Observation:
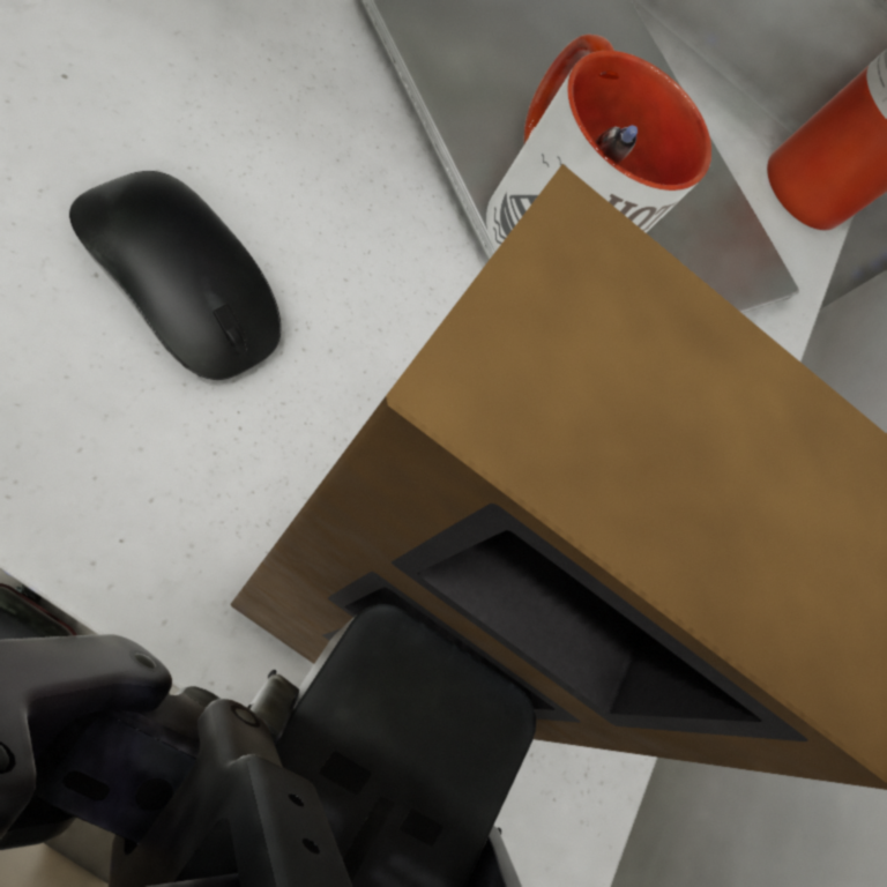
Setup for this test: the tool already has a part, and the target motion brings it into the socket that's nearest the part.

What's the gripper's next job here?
Twist the part 5 deg clockwise, as seen from its tail end. Then slide it straight in.
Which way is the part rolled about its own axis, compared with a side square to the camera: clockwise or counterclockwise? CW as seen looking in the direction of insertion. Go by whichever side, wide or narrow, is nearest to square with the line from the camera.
clockwise
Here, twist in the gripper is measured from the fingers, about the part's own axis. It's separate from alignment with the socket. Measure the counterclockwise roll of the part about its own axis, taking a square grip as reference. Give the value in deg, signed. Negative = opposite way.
1
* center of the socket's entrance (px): (440, 653)
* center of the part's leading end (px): (439, 656)
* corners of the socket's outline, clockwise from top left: (342, 606), (385, 586), (557, 710), (483, 706)
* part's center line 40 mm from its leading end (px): (349, 814)
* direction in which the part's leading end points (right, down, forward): [0.50, -0.73, 0.47]
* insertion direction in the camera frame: [0.49, -0.73, 0.47]
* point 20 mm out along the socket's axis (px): (398, 727)
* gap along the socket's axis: 0.8 mm
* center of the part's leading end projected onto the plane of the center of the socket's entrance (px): (440, 653)
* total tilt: 0 deg
